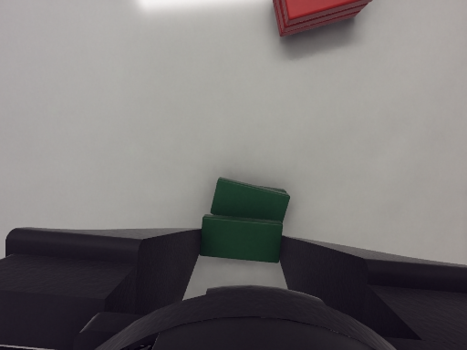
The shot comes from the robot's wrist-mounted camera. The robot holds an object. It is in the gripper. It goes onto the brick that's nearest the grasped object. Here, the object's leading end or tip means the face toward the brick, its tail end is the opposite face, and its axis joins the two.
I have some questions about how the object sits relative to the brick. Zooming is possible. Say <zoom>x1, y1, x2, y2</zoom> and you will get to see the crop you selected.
<zoom>150, 110, 350, 310</zoom>
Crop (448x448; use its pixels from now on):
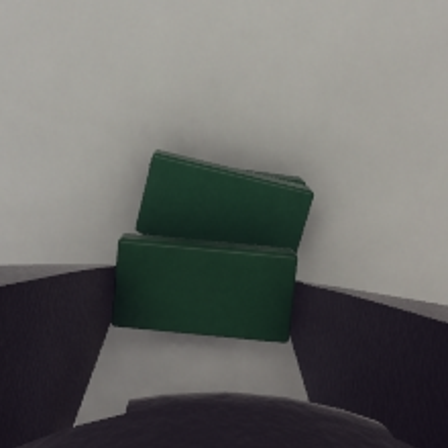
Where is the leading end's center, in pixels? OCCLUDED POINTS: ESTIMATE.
(203, 282)
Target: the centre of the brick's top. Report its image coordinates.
(224, 212)
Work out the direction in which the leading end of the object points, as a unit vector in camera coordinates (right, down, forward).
[0.02, -0.07, 1.00]
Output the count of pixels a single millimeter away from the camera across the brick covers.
3.8
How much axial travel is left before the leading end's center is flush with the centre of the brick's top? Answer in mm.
7.1 mm
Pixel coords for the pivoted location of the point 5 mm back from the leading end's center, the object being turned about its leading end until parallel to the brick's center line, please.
(203, 291)
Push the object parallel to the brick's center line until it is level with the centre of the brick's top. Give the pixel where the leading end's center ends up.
(203, 270)
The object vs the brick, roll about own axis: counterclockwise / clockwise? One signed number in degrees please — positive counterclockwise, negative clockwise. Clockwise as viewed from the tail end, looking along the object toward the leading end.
9
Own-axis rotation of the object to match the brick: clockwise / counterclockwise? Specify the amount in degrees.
9 degrees clockwise
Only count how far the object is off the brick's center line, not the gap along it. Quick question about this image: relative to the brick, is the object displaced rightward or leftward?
It's displaced leftward.
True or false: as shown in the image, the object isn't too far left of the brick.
False
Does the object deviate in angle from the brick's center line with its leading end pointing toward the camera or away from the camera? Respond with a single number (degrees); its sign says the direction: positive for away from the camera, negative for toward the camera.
6
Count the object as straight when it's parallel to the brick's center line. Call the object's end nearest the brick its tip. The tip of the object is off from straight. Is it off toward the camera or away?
away
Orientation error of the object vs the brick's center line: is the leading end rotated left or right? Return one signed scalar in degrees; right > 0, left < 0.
-1
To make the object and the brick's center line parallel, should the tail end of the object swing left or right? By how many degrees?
1 degree left
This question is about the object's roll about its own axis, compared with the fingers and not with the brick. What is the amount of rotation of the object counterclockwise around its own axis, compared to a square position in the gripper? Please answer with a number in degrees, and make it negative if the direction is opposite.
-1
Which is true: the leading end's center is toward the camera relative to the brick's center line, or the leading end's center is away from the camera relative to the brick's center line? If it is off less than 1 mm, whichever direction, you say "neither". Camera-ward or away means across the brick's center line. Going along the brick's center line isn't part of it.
Away
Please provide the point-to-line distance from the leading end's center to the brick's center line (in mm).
16.3
